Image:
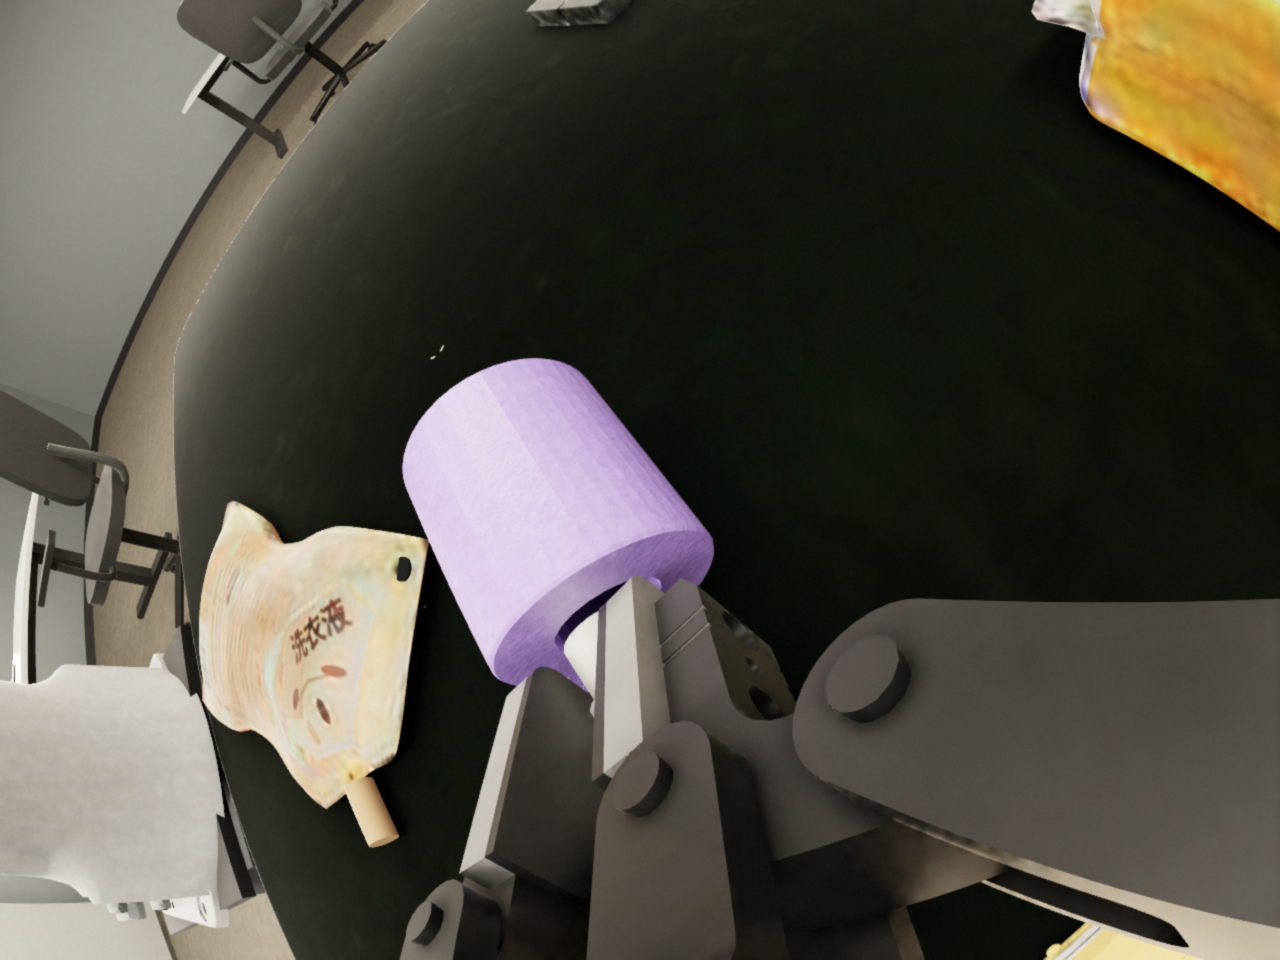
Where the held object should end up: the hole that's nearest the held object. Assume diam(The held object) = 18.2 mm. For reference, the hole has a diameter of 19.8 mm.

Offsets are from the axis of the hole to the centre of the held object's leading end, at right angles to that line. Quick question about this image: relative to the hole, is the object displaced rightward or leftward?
It's displaced leftward.
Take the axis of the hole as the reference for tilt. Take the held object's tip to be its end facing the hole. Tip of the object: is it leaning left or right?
Left.
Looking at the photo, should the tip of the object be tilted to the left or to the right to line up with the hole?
To the right.
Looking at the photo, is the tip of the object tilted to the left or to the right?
To the left.
